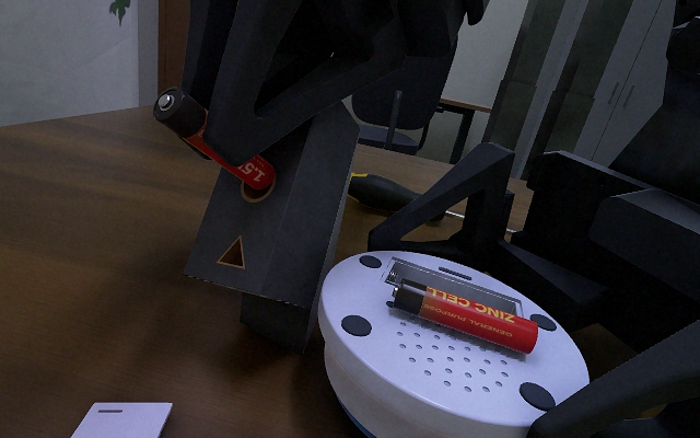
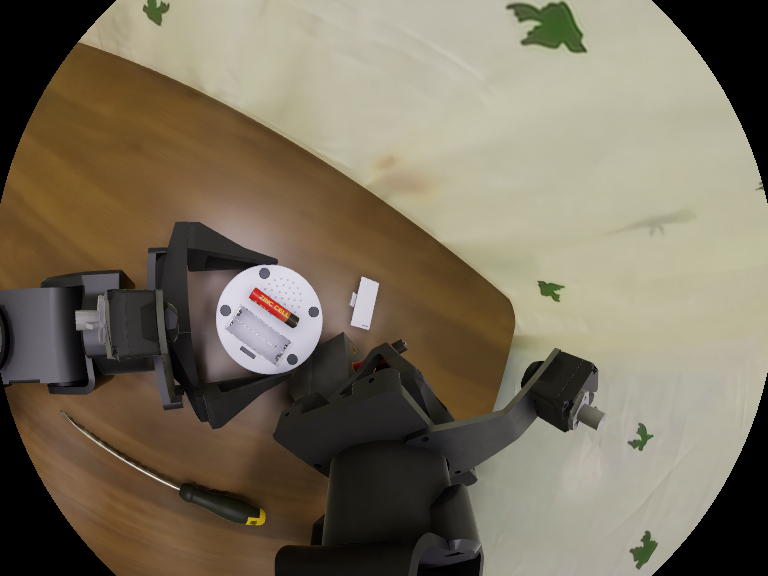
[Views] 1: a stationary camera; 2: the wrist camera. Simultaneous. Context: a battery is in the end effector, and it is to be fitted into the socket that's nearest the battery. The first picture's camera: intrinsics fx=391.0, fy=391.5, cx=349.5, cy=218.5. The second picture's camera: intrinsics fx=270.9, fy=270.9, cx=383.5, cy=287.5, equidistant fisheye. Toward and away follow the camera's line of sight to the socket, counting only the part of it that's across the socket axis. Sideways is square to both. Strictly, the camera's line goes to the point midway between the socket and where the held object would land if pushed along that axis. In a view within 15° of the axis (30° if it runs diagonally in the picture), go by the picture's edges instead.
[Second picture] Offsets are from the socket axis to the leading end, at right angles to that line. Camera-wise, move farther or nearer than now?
Farther
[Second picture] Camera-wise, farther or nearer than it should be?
Nearer
